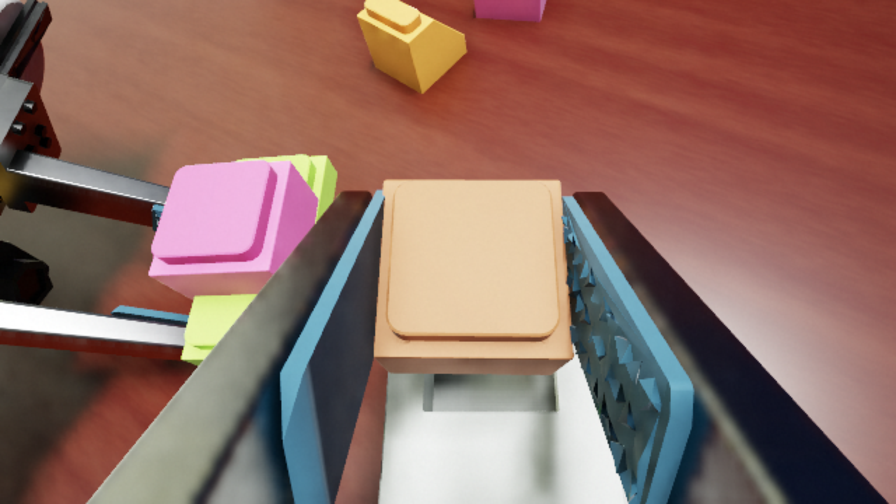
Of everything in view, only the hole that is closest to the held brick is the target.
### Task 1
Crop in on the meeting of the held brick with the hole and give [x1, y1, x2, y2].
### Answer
[280, 180, 570, 470]
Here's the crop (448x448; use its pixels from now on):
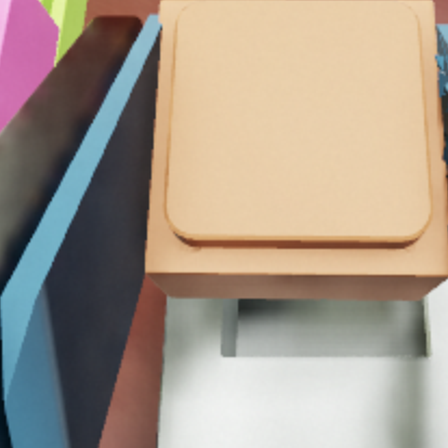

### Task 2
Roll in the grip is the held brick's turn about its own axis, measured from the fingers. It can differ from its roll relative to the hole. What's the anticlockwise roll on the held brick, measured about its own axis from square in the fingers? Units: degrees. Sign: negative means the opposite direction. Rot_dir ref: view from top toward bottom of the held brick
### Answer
0

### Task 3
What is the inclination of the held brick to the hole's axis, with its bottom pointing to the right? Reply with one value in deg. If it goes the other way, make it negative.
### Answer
-6

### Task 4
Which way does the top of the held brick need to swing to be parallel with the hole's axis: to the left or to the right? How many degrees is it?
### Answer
Left, 6°

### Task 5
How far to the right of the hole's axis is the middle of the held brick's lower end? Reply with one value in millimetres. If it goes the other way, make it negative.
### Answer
-1

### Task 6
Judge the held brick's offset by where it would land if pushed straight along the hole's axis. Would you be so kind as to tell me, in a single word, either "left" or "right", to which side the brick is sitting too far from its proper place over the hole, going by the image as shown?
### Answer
left

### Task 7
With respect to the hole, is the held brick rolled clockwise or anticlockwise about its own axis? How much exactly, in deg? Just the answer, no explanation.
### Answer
0°

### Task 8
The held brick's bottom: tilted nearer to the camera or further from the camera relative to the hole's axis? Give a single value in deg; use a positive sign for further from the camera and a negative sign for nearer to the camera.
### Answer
+7

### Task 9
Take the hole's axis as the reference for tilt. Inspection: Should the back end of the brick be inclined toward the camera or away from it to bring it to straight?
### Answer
The back end should be inclined 7° away from the camera.
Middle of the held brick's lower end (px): (293, 176)
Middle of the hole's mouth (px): (322, 253)
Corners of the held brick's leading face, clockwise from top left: (180, 66), (407, 67), (422, 300), (166, 297)
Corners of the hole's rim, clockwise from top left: (228, 165), (417, 157), (432, 357), (220, 357)
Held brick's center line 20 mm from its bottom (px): (296, 123)
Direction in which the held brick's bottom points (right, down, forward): [0.03, 0.36, 0.93]
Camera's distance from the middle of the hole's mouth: 13.5 cm
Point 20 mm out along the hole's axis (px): (311, 217)
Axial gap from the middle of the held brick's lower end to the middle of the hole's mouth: 37 mm
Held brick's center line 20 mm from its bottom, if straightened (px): (272, 109)
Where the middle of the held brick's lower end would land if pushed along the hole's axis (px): (318, 252)
